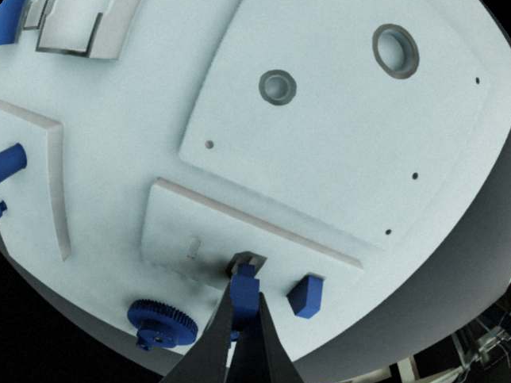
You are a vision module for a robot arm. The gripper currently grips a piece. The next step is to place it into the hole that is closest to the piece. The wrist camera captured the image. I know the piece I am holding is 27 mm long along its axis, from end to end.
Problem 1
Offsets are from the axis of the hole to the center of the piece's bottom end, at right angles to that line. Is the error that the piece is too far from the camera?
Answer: Yes
